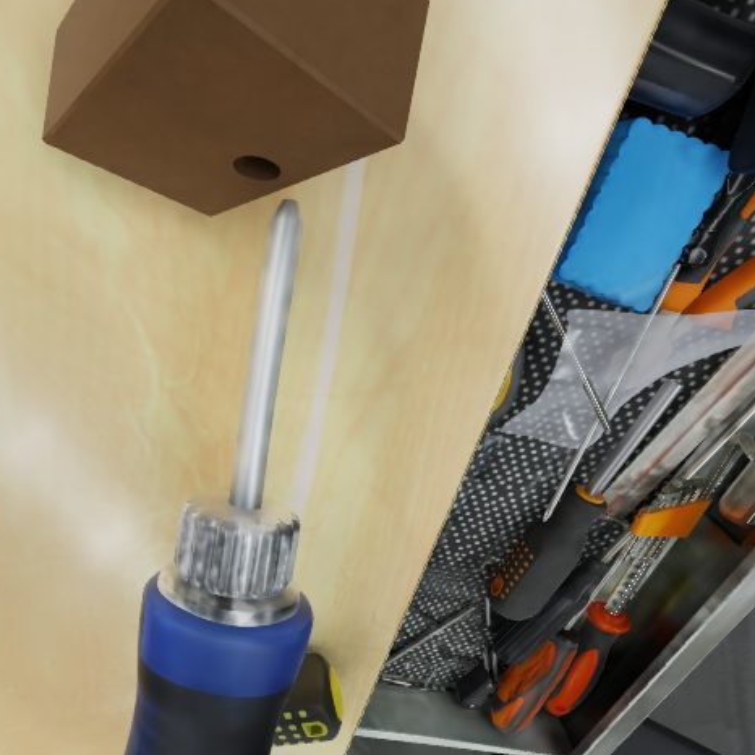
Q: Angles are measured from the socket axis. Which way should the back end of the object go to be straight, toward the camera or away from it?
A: Toward the camera, by 4.0°.
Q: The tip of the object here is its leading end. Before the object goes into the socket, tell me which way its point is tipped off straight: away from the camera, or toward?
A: Toward
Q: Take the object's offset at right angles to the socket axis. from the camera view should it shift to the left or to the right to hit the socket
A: to the left
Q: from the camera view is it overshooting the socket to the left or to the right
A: to the right
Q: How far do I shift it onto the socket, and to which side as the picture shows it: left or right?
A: 7.0 mm to the left
